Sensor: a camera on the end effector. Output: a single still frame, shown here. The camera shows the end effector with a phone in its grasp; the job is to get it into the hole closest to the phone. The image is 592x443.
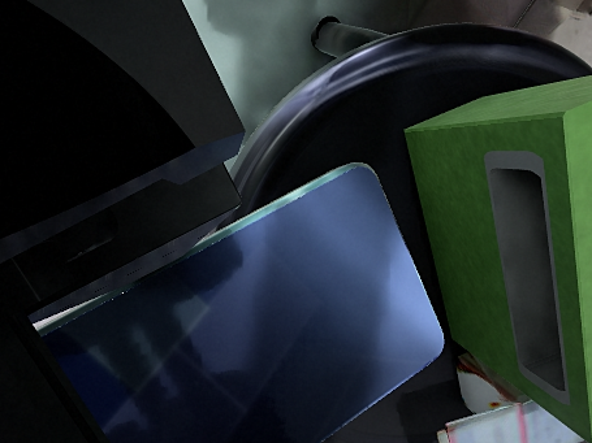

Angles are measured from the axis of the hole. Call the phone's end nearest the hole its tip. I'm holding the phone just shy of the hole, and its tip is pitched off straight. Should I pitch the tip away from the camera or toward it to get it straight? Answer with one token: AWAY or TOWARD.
TOWARD
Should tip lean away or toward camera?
toward
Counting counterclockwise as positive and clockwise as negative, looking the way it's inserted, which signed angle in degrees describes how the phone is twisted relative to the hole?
8°
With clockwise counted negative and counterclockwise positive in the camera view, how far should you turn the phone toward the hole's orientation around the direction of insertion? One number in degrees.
-8°
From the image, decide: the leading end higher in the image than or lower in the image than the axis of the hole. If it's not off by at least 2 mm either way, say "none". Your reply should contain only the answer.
Higher
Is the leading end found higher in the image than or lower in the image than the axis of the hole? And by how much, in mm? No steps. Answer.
26.6 mm higher
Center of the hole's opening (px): (528, 284)
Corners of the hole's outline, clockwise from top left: (488, 167), (540, 170), (566, 395), (520, 364)
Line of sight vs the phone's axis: 57 degrees
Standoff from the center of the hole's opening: 35.1 mm
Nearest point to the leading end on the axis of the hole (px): (436, 321)
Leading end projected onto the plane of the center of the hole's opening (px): (487, 220)
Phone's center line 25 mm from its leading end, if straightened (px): (340, 280)
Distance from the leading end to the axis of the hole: 26.6 mm
